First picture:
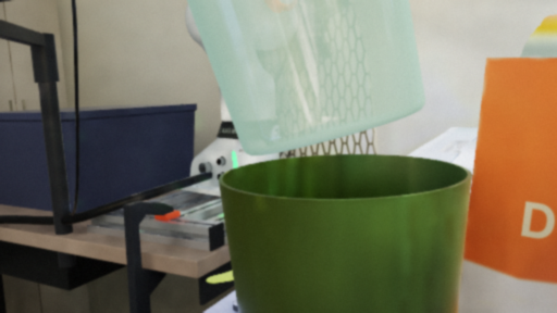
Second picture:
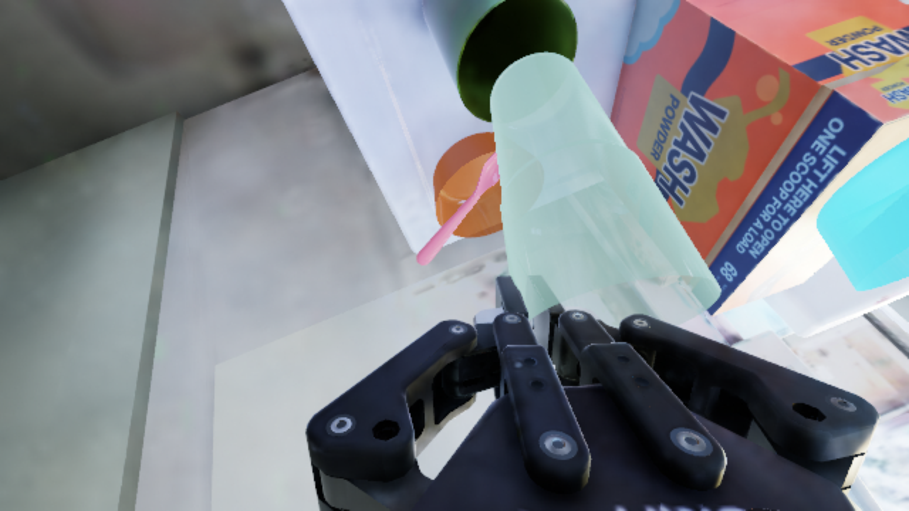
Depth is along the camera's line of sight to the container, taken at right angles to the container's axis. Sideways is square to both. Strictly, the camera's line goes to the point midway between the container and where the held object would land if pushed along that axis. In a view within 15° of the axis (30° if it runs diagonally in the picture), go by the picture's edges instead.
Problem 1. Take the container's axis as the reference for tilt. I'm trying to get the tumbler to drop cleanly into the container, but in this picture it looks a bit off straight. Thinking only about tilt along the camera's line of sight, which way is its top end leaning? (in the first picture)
Away from the camera
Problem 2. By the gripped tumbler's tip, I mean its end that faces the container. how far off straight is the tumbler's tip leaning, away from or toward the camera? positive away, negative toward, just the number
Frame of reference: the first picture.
-2°
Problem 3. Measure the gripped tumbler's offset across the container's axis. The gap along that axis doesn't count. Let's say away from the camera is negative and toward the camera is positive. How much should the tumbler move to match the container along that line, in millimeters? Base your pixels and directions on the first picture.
-12.4 mm
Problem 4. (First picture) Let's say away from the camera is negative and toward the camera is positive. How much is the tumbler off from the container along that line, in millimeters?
+12.4 mm
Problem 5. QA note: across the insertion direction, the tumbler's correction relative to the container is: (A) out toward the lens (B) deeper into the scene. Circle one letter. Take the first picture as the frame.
B
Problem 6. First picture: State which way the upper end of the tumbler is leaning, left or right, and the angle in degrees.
Left, 13 degrees
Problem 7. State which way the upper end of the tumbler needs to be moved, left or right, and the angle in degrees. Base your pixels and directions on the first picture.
Right, 13 degrees
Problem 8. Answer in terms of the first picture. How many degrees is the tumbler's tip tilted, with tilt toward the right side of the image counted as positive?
13°
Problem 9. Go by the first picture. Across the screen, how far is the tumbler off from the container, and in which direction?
1.7 mm to the left
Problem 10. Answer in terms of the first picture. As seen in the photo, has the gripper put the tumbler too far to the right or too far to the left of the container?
It has put it too far to the left.
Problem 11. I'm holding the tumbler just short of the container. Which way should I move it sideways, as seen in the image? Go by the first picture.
Right.
